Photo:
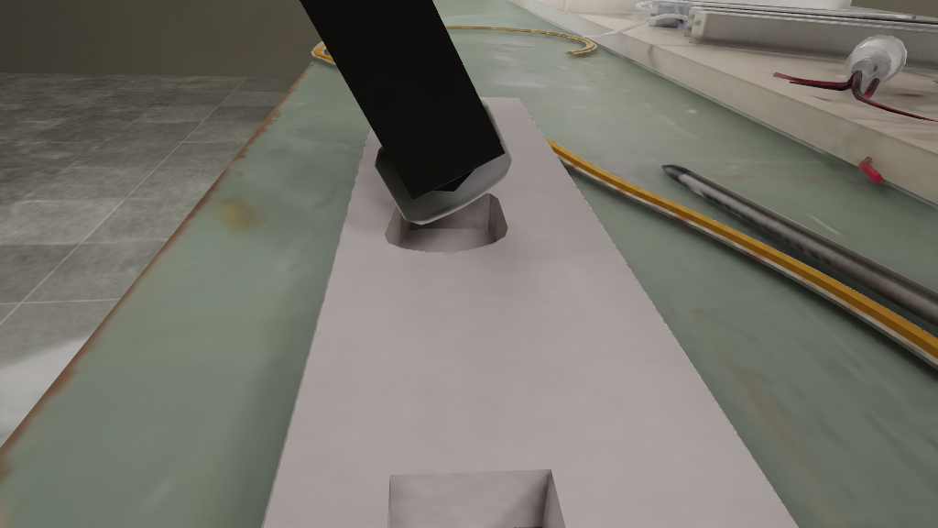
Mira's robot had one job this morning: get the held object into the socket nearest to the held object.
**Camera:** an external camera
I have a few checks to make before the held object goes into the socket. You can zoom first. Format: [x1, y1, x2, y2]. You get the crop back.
[310, 110, 590, 390]
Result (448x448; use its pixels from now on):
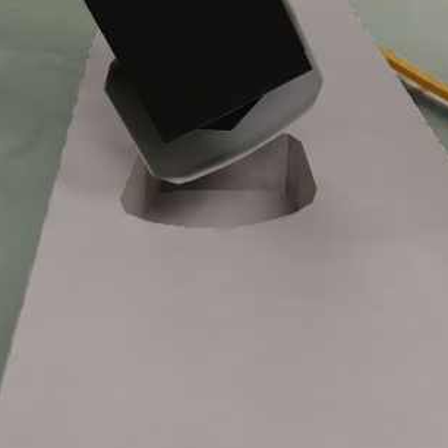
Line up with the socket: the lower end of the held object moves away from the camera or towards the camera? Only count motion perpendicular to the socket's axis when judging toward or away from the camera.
Away
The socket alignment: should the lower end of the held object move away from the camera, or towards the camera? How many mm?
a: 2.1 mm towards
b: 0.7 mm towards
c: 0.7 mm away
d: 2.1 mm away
d
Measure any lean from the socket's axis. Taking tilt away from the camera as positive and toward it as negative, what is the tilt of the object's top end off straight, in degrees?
+9°
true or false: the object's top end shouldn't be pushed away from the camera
true
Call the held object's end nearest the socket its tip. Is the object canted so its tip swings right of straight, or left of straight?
Right
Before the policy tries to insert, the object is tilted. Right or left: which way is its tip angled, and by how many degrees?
Right, 29 degrees
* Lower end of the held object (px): [243, 132]
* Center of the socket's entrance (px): [218, 173]
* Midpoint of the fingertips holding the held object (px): [229, 70]
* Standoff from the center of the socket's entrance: 6.4 mm
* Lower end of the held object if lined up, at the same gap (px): [219, 124]
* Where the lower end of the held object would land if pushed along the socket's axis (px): [242, 181]
